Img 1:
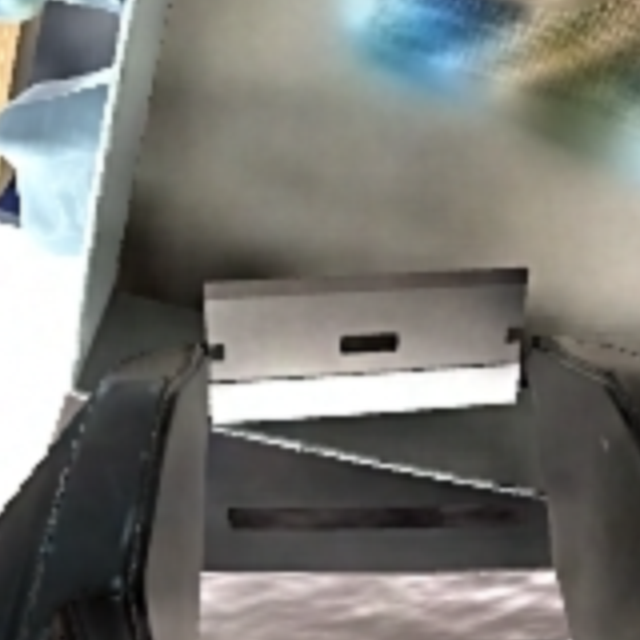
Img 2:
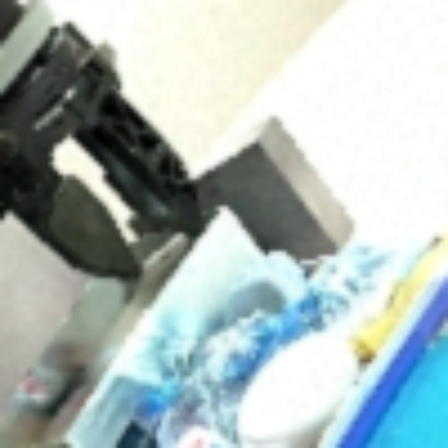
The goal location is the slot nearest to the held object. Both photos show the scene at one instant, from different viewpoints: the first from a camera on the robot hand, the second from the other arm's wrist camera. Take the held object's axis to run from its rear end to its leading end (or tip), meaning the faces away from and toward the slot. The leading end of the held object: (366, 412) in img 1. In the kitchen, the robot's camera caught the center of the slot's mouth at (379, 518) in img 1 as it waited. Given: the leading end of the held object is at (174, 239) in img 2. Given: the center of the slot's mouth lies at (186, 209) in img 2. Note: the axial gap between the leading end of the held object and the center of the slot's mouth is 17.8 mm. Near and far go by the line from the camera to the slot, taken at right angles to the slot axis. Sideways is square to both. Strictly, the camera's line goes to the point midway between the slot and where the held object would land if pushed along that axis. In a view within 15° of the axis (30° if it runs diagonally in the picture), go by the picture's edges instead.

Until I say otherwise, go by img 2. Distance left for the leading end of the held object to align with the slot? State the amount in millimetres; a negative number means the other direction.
3

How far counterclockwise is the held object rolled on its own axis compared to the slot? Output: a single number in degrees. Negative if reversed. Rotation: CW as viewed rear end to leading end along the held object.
7

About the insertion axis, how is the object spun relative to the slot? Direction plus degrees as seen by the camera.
CCW 7°

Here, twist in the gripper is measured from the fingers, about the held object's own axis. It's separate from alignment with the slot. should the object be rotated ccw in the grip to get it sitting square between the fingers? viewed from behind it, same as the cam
no

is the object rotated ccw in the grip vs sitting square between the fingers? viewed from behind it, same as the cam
yes

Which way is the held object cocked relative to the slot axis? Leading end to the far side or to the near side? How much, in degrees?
Near side, 3°

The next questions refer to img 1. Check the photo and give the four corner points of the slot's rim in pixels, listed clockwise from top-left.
(228, 507), (525, 503), (530, 525), (225, 529)

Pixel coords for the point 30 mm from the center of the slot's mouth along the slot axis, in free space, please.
(387, 343)

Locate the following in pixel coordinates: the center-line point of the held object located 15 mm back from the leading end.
(370, 307)

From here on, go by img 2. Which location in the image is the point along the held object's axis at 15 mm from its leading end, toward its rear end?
(161, 267)

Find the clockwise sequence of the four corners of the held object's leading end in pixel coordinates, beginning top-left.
(147, 260), (200, 215), (201, 217), (149, 261)

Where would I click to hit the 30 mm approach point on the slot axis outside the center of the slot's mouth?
(155, 258)

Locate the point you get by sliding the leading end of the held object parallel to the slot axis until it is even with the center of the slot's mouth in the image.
(191, 210)

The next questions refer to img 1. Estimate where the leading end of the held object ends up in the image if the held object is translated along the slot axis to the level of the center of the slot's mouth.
(363, 508)

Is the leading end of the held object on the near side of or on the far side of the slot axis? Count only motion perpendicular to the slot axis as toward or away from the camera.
Far side

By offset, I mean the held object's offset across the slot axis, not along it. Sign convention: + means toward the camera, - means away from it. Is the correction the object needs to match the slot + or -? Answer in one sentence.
The correction is +.
